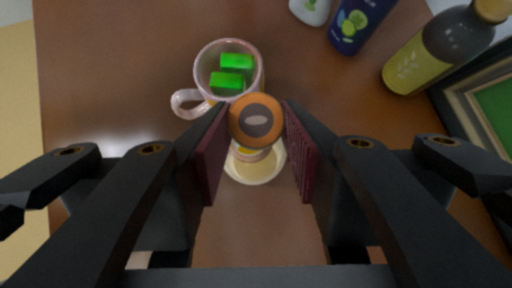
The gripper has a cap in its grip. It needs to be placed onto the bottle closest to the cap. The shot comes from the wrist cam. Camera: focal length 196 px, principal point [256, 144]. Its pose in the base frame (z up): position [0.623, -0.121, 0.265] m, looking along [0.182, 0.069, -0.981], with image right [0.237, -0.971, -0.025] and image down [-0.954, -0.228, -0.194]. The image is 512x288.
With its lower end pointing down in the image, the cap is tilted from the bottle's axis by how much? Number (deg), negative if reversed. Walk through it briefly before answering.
Lower end at [256, 124]
10 mm back along its center line: [256, 121]
If it were straight, that would be at [255, 119]
The difference has a component of 2.2 px down in the image
At about 1.71 px/mm, that's 2.2 / 1.71 = 1.3 mm
Its top leans asin(1.3 / 10) = 7° that way, so its lower end points up in the image
Answer: -7

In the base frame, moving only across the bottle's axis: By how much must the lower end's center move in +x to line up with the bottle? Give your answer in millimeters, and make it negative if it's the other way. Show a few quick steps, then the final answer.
Move right ≈ -5.3 mm, along [0.24, -0.97, 0.00]
Move down in the image ≈ 3.3 mm, along [-0.97, -0.24, 0.00]
x: -5.3 × 0.24 + 3.3 × -0.97 = -4.5 mm
Answer: -4.5

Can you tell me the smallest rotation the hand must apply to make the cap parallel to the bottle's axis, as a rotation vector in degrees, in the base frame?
[-2, 7, 0]

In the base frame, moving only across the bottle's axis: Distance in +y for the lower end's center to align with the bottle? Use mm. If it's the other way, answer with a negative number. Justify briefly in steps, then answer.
Move right ≈ -5.3 mm, along [0.24, -0.97, 0.00]
Move down in the image ≈ 3.3 mm, along [-0.97, -0.24, 0.00]
y: -5.3 × -0.97 + 3.3 × -0.24 = 4.3 mm
Answer: 4.3

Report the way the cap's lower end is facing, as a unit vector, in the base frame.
[0.12, 0.04, -0.99]

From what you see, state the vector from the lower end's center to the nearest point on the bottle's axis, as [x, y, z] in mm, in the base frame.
[-4.4, 4.3, 0.0]

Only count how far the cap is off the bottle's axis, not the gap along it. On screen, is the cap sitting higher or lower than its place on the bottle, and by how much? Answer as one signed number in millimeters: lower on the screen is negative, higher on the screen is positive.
+3.3 mm
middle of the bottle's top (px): [249, 138]
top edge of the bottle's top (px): [250, 116]
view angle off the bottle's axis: 13 degrees
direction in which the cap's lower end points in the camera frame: [0.01, 0.06, 1.00]

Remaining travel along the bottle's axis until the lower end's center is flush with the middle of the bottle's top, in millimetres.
Unclear when looking along the axis: about 13 to 28 mm. A look from the side would settle it.
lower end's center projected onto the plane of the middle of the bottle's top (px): [257, 134]
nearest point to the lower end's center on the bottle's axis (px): [247, 129]
